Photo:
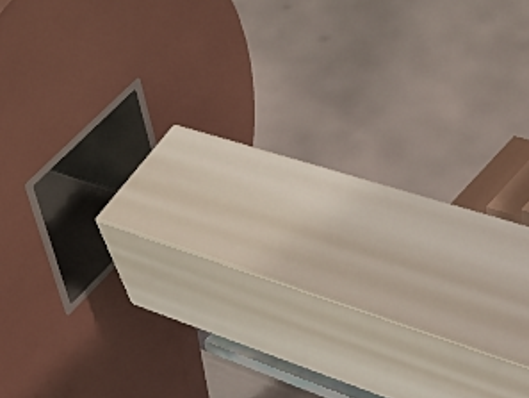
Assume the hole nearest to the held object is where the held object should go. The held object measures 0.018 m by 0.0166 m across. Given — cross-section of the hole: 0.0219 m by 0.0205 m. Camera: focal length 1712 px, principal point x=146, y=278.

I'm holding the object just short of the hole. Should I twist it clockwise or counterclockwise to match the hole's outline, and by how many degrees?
Clockwise, 7.3 degrees.
